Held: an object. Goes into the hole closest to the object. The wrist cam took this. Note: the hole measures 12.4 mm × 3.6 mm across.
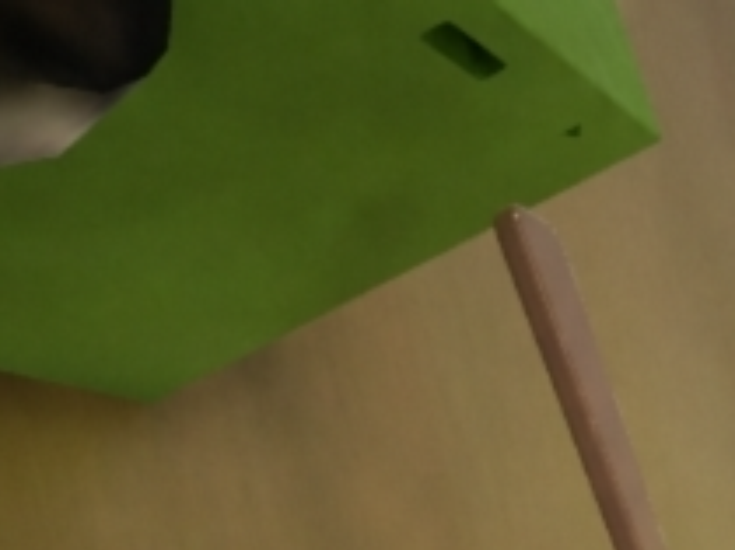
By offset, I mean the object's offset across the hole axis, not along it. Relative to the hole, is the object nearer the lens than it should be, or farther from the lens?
Farther
